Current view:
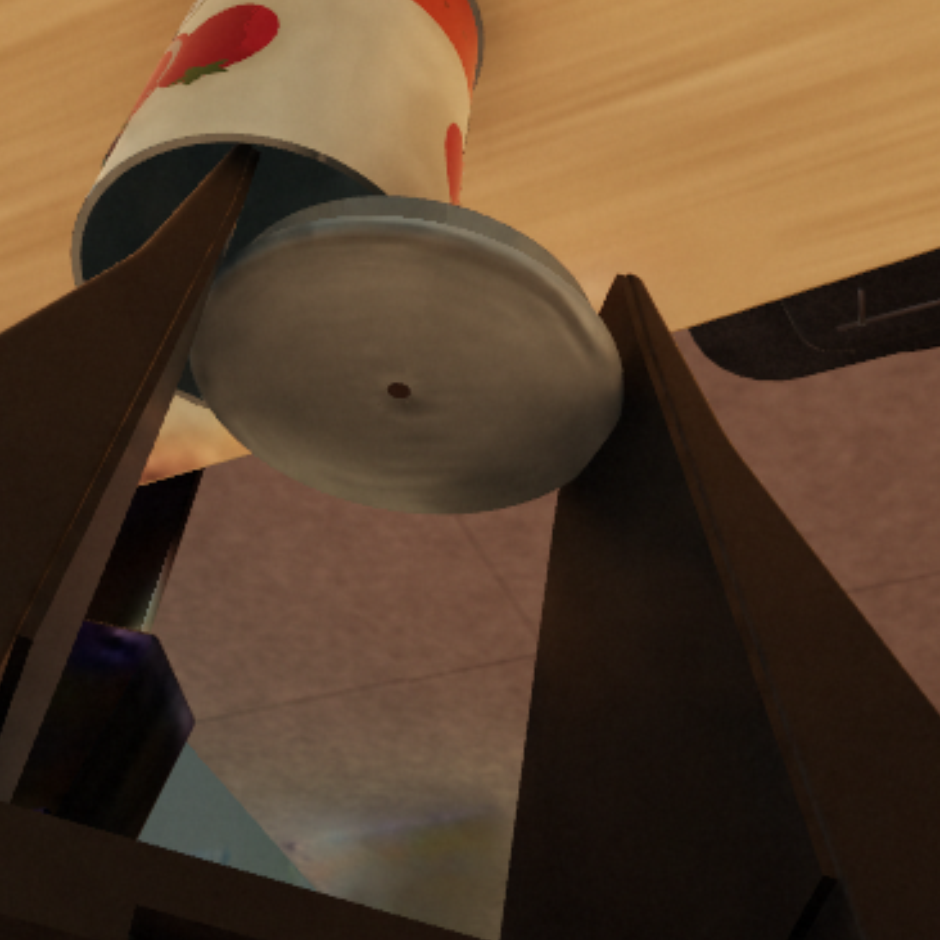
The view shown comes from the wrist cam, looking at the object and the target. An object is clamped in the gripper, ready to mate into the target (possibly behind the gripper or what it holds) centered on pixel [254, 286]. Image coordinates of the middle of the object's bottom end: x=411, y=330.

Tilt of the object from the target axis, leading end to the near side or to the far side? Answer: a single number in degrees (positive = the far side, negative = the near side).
-6

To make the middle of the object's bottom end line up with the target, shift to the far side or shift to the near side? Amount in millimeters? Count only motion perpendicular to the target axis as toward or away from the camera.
Far side, 7.2 mm

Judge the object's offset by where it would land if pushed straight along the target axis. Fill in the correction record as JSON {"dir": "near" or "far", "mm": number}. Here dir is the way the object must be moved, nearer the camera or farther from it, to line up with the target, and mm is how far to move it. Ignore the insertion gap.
{"dir": "far", "mm": 7.2}
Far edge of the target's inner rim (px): x=227, y=408
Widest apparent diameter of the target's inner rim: 355 px
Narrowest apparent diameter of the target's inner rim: 263 px
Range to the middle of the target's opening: 15.2 cm
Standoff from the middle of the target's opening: 7.7 mm
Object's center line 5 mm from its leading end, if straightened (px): x=405, y=365
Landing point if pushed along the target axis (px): x=419, y=280
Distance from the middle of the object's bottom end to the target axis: 19.9 mm
